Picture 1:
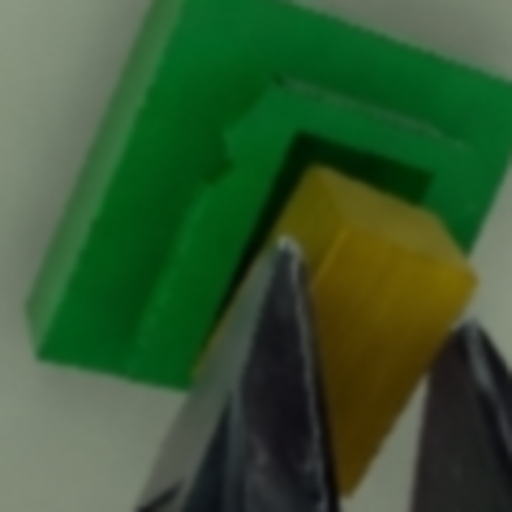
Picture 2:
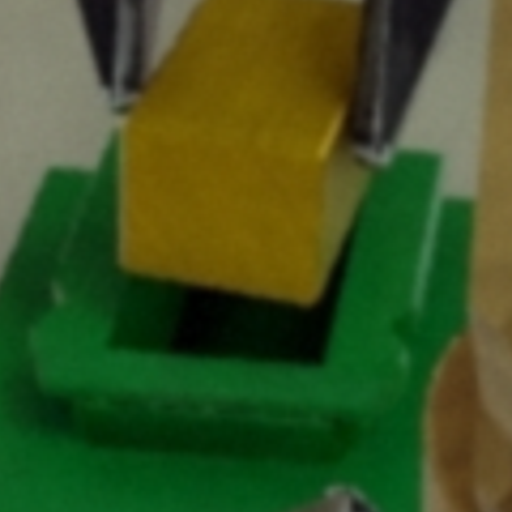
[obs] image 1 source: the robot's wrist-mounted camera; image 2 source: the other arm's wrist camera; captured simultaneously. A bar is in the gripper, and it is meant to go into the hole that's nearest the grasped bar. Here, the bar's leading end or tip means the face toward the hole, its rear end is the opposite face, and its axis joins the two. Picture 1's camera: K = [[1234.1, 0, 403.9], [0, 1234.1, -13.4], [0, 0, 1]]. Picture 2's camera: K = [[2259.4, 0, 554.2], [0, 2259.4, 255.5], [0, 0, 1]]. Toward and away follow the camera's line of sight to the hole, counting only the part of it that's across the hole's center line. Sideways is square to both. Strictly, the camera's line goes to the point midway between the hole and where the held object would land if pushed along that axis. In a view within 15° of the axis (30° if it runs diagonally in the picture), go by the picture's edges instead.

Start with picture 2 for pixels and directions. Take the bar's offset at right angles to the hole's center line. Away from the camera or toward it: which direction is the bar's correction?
Toward the camera.
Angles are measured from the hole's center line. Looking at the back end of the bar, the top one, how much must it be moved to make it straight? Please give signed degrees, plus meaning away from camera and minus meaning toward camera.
-3°
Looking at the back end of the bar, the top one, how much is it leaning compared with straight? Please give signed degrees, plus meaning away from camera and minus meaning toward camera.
+3°
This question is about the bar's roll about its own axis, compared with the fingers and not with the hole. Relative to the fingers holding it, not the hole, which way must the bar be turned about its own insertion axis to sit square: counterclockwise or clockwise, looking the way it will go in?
Counterclockwise
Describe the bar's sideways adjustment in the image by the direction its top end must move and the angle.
Left, 5°
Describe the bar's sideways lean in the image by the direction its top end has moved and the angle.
Right, 5°
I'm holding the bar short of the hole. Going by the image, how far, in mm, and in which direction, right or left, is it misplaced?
1.3 mm, right
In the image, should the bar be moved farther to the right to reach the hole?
No
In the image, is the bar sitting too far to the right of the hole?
Yes
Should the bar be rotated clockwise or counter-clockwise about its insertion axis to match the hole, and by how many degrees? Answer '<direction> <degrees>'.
counter-clockwise 5
